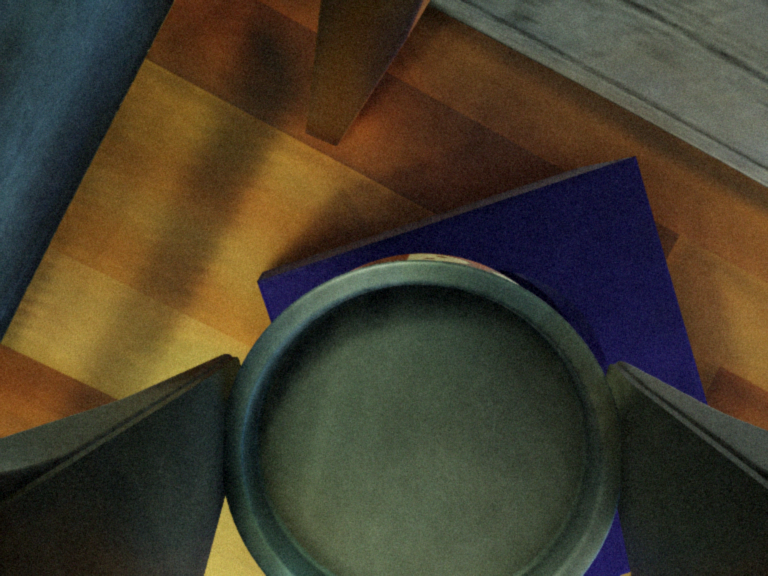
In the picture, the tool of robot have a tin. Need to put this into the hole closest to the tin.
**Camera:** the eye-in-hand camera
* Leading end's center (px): (423, 407)
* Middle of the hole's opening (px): (486, 397)
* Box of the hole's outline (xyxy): [358, 269, 609, 521]
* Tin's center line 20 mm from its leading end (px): (420, 438)
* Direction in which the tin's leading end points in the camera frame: [0.07, -0.13, 0.99]
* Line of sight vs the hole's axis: 17°
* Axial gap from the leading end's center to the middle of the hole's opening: 37.3 mm
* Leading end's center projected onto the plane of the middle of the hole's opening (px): (399, 375)
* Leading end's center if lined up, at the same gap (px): (527, 434)
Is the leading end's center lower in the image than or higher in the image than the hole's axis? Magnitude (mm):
Higher, 5.9 mm
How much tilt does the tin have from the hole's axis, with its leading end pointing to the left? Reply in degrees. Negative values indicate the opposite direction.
-10
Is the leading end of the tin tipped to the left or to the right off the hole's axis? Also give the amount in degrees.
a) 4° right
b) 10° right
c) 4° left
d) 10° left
b
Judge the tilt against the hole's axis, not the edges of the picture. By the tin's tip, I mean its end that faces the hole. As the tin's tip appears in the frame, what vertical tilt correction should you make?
Tip tilted down
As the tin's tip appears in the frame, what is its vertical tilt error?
Tip tilted up
